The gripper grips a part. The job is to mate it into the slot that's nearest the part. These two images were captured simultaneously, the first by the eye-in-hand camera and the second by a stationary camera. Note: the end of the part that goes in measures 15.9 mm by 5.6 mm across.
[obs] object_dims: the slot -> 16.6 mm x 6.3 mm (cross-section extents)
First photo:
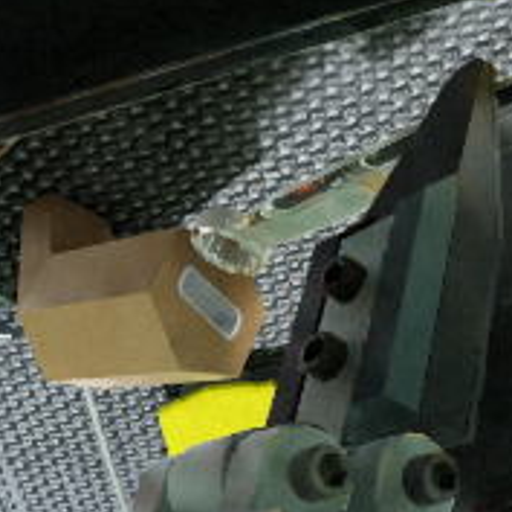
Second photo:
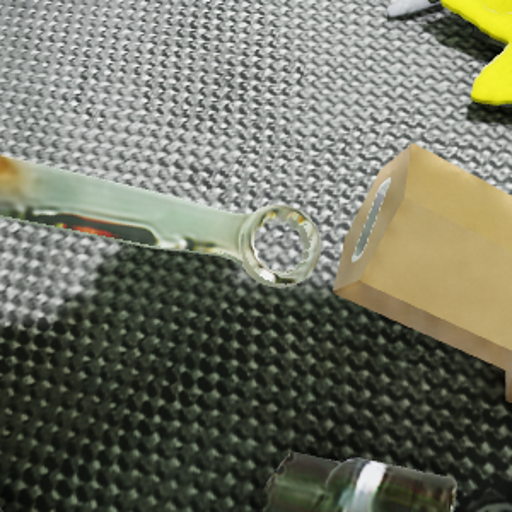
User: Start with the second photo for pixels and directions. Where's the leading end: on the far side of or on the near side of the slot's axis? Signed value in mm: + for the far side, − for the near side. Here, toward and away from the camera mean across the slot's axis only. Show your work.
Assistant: The second photo: leading end at (318, 255), slot at (371, 219)
The first photo: leading end at (210, 250), slot at (210, 303)
Let g be the gap along the axis, d the offset away from the second photo's camera, and s the offset downward in the second photo
s ≈ 10.9 mm
In the second photo it looks 6.3 mm out along the axis: 0.97 g + 0.22 d - 0.01 s = 6.3
In the first photo it looks -10.3 mm across the axis (down is positive): -0.47 d - 0.88 s = -10.3
Solving: g = 6.3 mm, d = 1.5 mm
Answer: 1.5

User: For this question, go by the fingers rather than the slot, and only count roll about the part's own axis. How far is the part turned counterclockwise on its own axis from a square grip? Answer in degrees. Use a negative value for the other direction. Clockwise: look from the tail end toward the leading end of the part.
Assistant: -5

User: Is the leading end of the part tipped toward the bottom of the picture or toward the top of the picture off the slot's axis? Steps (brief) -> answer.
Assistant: Leading end at (318, 255)
50 mm back along its center line: (36, 186)
If it were straight, that would be at (63, 137)
The difference has a component of 50.8 px toward the bottom of the picture
At about 5.89 px/mm, that's 50.8 / 5.89 = 8.6 mm
Its tail end leans asin(8.6 / 50) = 10° that way, so its leading end points toward the top of the picture
Answer: up

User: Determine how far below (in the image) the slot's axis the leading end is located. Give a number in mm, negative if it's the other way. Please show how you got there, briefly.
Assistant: Leading end at (318, 255), slot at (371, 219)
Gap along the axis ≈ 6.2 mm
Pushed straight in, it lands at (346, 268)
Its miss has a component of 54.8 px toward the bottom of the picture
Scale that way ≈ 5.05 px/mm
Offset = 54.8 / 5.05 = 10.9 mm
Answer: 10.9

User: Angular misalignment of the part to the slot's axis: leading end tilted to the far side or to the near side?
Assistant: far side

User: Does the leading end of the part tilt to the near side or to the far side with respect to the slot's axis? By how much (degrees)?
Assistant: far side, 10°

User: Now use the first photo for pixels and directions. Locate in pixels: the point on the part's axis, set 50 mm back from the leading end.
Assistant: (368, 187)

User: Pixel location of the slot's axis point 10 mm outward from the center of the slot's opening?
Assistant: (245, 297)

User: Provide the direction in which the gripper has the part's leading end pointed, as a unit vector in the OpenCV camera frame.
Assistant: [-0.61, 0.38, 0.70]

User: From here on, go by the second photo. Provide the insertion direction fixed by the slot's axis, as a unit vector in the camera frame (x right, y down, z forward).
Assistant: [0.87, 0.42, 0.26]

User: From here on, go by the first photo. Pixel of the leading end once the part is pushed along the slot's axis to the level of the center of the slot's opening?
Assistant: (188, 254)

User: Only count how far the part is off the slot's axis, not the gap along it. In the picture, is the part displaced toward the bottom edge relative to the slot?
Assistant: No

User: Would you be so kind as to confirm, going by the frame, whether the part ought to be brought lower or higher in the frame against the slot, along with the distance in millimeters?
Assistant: Lower, 10.4 mm

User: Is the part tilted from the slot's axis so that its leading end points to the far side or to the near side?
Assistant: far side

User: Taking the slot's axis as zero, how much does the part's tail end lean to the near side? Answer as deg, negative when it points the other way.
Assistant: 13
